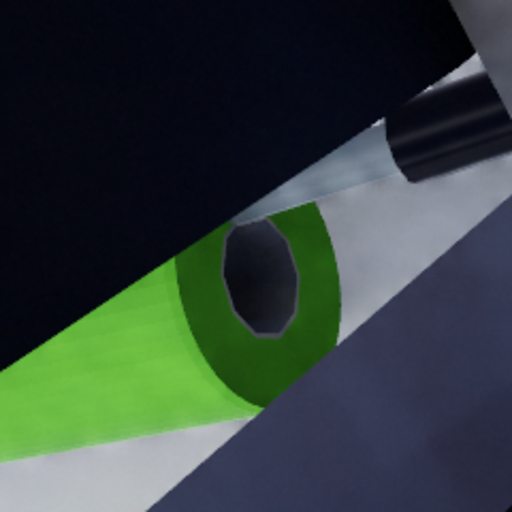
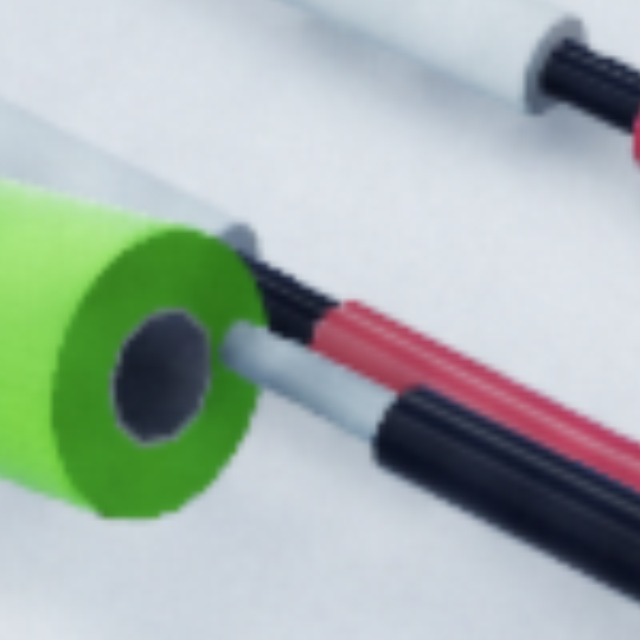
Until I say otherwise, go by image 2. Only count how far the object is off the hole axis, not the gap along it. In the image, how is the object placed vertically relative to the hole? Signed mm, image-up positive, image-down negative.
+2.4 mm
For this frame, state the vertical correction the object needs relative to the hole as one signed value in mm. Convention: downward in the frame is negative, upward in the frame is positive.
-2.4 mm
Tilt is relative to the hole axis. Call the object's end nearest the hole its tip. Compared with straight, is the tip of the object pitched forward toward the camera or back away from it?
The tip is pitched forward toward the camera.
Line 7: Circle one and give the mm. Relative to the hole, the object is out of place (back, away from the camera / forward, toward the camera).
Back, away from the camera, 3.5 mm
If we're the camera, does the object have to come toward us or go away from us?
toward us
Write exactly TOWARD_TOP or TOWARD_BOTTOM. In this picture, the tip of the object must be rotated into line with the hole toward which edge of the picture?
TOWARD_BOTTOM
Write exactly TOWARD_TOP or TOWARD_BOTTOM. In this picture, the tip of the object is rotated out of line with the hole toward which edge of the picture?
TOWARD_TOP
